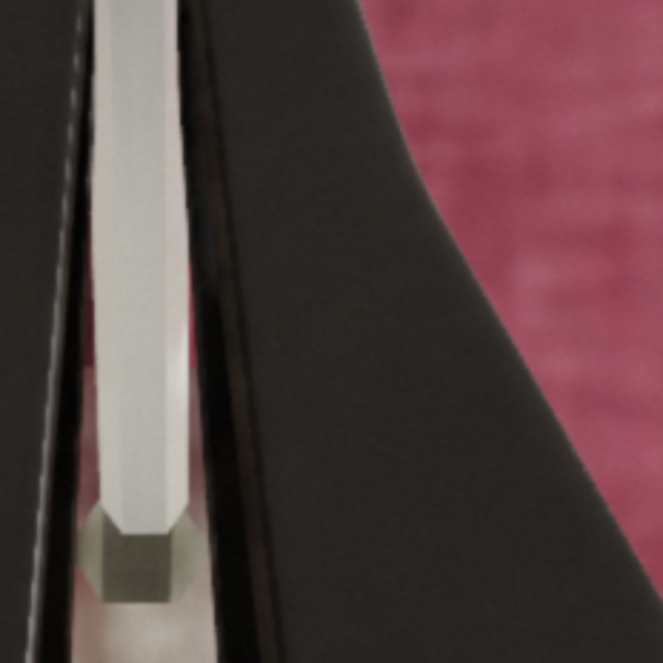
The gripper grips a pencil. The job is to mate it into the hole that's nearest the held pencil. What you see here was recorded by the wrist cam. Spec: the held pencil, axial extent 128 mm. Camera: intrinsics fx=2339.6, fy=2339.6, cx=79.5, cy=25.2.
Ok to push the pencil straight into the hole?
No. Shift the pencil 3.4 mm closer to the camera. Then slide it straight in.
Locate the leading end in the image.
(144, 503)
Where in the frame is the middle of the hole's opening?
(139, 548)
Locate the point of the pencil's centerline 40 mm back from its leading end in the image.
(137, 77)
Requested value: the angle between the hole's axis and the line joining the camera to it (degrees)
39°
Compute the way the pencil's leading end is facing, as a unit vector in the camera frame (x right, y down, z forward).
[0.03, 0.77, 0.64]
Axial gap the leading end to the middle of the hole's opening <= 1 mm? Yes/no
Yes
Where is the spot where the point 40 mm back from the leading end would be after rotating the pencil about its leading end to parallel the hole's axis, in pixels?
(155, 72)
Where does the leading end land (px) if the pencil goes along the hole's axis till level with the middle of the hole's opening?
(144, 509)
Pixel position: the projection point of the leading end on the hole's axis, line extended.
(139, 542)
